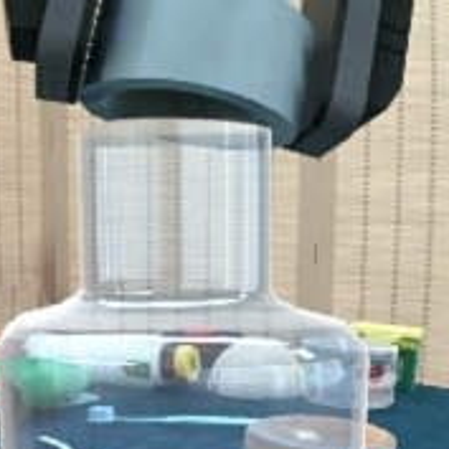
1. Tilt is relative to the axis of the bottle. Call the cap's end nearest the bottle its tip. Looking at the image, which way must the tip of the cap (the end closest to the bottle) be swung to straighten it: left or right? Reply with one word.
right

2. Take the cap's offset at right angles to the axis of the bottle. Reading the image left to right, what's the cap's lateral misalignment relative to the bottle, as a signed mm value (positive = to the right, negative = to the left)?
+2.2 mm

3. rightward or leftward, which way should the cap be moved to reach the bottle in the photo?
leftward

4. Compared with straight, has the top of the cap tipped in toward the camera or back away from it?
It has tipped 7 degrees back away from the camera.

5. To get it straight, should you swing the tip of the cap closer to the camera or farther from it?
farther

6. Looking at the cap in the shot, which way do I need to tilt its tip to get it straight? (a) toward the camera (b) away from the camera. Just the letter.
b

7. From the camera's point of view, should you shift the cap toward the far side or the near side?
The near side

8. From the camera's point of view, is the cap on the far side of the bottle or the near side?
The far side

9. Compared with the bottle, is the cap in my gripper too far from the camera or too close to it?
It's too far from the camera.
